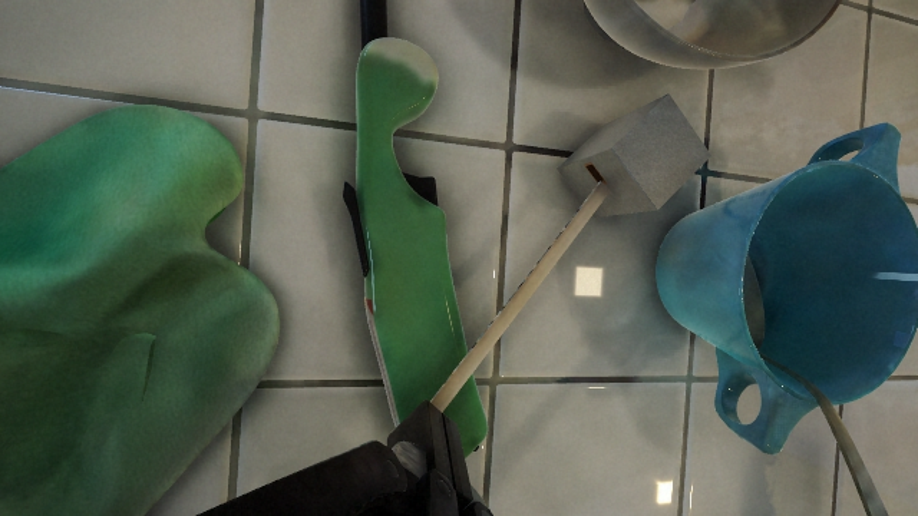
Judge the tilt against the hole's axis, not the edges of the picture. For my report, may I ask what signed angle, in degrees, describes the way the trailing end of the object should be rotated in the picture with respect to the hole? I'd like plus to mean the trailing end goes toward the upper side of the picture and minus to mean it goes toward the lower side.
+8°
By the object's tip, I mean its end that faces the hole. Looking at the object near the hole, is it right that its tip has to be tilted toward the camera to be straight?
Yes
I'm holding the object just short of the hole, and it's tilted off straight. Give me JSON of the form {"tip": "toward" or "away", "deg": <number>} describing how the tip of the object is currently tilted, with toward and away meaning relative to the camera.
{"tip": "away", "deg": 2}
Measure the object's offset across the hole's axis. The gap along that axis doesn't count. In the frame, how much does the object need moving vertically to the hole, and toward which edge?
6.6 mm, toward the top edge
